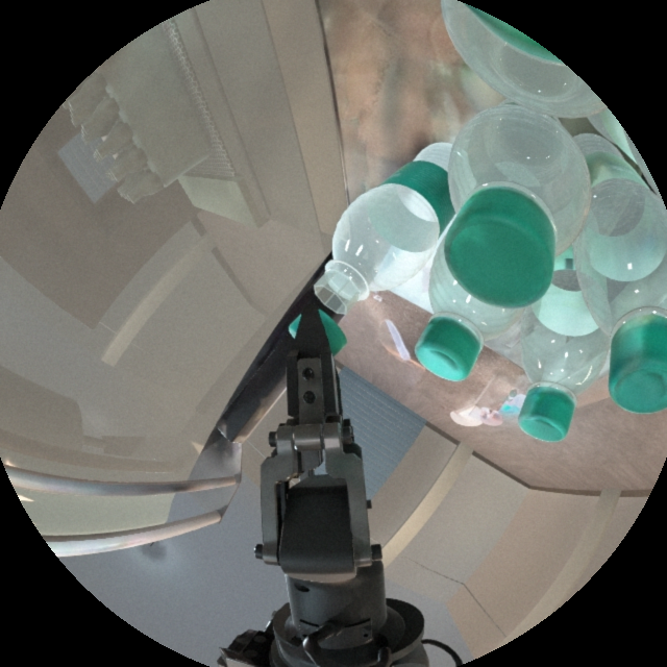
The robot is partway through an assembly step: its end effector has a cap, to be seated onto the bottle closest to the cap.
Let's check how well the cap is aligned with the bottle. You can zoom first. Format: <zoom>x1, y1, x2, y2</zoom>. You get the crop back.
<zoom>280, 260, 390, 370</zoom>
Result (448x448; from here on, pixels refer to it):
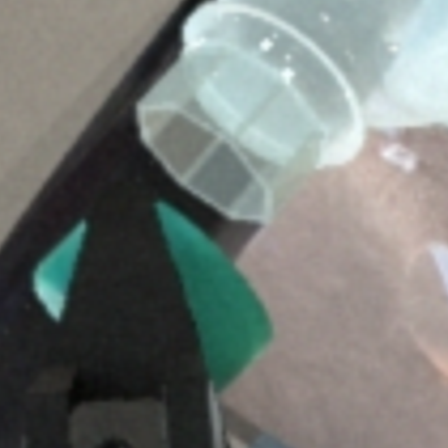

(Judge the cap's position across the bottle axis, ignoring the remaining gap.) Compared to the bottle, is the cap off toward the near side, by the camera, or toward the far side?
Toward the far side, 3.6 mm.

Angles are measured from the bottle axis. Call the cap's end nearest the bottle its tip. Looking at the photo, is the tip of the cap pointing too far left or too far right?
It's pointing too far right.

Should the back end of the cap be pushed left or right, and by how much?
Right, 5°
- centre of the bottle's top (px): [204, 164]
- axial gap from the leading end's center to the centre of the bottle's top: 11.7 mm
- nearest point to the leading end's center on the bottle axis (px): [152, 223]
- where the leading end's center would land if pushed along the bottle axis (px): [242, 208]
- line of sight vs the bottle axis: 68°
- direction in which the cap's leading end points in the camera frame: [0.67, -0.69, 0.27]
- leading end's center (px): [193, 267]
